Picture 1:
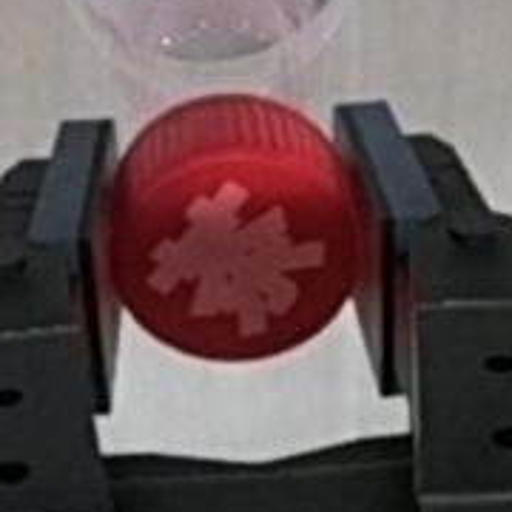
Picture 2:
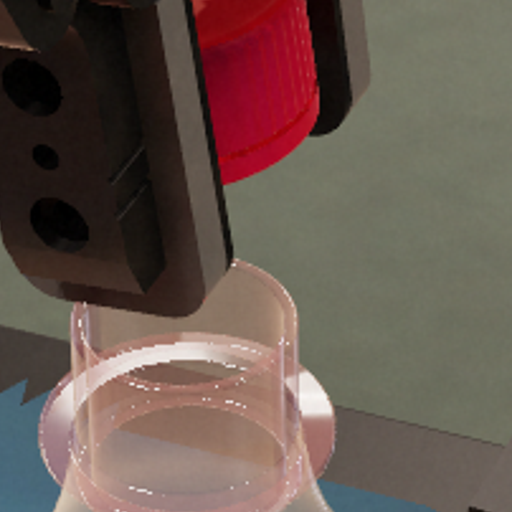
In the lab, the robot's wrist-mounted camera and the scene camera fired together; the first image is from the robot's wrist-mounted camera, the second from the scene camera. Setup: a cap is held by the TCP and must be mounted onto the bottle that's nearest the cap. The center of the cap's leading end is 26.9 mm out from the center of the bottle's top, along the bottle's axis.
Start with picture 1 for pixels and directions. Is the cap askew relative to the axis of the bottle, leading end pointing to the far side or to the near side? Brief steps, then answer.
Leading end at (230, 201)
10 mm back along its center line: (233, 239)
If it were straight, that would be at (233, 247)
The difference has a component of 8.0 px to the near side
At about 6.95 px/mm, that's 8.0 / 6.95 = 1.2 mm
Its back end leans asin(1.2 / 10) = 7° that way, so its leading end points to the far side
=> Far side
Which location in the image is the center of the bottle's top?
(222, 98)
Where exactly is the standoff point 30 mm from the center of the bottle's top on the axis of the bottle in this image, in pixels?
(231, 214)
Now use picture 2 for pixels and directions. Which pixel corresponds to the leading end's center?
(179, 117)
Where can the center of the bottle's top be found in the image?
(183, 319)
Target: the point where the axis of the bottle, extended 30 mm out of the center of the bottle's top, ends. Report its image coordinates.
(178, 92)
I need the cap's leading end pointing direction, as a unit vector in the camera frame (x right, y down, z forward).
[0.10, 0.81, 0.58]
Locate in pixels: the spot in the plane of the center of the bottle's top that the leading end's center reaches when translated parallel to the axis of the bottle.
(184, 320)
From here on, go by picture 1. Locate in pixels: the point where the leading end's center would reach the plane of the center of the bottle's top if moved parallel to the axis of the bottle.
(222, 99)
